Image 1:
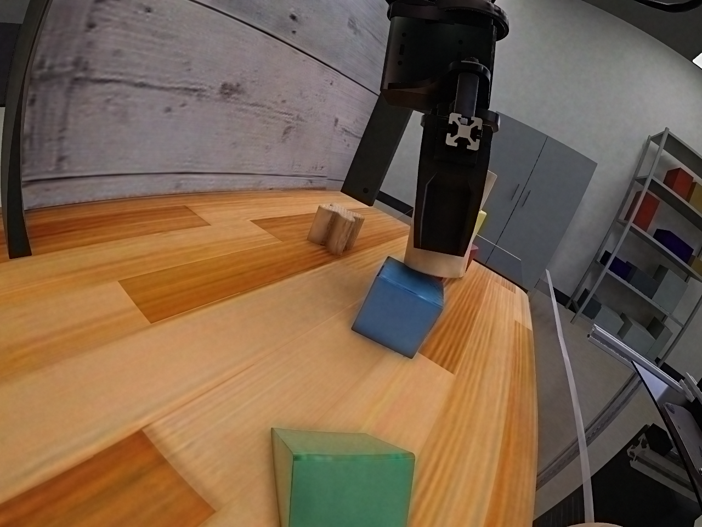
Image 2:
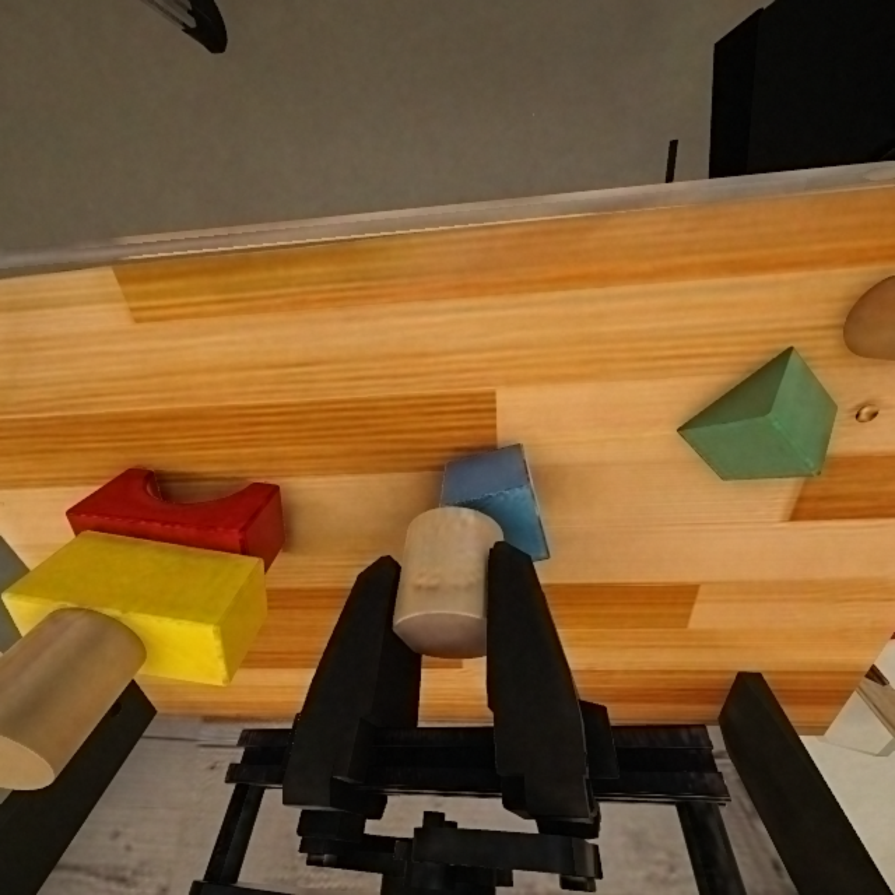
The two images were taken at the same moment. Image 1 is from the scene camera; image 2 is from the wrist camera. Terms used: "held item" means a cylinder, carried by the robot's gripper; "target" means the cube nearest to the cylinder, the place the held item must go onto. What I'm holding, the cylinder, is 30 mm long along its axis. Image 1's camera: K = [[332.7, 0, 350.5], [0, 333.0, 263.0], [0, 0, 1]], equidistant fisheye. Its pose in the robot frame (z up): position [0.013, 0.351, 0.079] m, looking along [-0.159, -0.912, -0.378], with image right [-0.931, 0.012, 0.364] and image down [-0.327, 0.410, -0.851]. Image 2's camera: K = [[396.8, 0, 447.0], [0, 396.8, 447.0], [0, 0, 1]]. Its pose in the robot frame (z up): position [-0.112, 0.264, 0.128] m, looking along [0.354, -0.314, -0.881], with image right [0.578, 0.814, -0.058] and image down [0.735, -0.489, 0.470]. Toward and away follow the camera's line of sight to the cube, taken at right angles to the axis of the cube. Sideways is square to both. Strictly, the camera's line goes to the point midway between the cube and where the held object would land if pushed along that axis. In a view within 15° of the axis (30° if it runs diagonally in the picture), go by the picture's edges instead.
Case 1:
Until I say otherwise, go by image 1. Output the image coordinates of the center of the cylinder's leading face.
[433, 268]
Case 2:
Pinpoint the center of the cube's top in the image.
[413, 279]
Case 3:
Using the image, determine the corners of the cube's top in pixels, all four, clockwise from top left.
[387, 254], [444, 282], [444, 308], [375, 275]
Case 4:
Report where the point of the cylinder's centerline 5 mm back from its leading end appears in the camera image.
[436, 258]
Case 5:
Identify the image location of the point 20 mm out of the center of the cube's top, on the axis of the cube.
[434, 239]
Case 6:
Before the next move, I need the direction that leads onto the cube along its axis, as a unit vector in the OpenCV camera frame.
[-0.36, 0.85, 0.38]
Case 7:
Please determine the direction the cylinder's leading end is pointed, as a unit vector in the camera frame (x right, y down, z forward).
[-0.16, 0.95, 0.25]
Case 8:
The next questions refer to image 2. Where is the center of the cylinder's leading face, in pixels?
[455, 535]
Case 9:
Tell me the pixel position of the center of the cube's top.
[496, 534]
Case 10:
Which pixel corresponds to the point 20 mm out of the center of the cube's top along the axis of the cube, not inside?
[500, 582]
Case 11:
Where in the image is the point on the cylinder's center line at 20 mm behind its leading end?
[451, 598]
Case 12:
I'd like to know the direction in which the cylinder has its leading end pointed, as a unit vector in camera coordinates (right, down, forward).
[0.06, -0.68, 0.73]
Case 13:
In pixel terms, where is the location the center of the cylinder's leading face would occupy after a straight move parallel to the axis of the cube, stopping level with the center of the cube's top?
[455, 525]
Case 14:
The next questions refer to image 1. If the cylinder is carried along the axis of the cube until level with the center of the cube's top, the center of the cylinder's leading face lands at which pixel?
[429, 277]
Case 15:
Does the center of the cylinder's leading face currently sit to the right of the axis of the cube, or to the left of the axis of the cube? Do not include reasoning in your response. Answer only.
Right
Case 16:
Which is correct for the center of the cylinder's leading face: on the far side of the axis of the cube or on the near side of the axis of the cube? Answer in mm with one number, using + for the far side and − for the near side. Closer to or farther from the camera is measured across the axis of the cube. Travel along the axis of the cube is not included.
12.0
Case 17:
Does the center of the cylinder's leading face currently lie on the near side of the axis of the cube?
No
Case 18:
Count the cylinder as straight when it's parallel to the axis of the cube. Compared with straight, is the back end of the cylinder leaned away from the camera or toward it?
Away from the camera
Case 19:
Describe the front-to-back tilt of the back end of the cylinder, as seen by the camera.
Leaning away from the camera
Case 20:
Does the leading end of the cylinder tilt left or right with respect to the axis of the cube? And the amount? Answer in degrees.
Right, 15°
